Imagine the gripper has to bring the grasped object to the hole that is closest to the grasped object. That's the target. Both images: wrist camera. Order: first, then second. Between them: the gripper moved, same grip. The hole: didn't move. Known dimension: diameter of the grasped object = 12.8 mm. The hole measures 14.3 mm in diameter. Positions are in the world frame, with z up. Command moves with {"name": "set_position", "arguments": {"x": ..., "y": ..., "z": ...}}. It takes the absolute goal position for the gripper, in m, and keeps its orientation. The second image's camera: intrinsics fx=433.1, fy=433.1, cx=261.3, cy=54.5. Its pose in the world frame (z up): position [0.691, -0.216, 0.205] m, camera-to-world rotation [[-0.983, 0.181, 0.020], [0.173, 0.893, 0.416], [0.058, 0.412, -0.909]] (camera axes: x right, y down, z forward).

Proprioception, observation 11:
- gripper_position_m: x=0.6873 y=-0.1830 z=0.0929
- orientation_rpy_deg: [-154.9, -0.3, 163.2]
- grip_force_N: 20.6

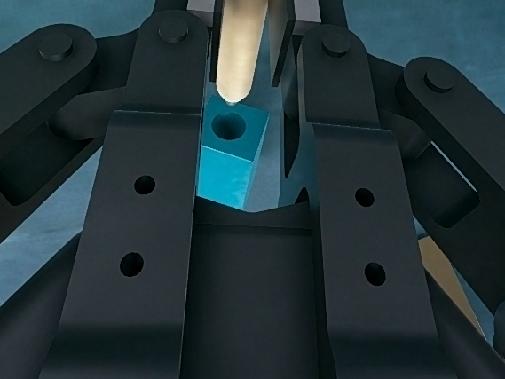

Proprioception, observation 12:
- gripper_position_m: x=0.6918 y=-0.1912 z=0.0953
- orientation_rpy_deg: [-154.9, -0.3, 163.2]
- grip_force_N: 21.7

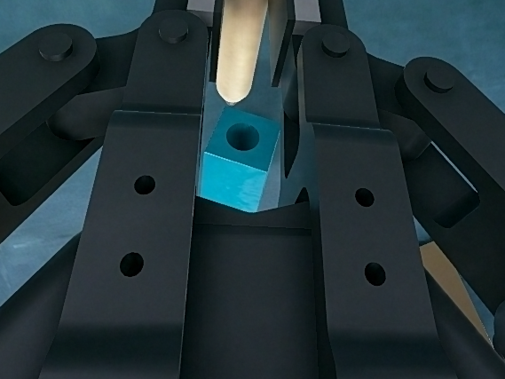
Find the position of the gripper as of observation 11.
x=0.6873 y=-0.1830 z=0.0929
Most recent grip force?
21.7 N
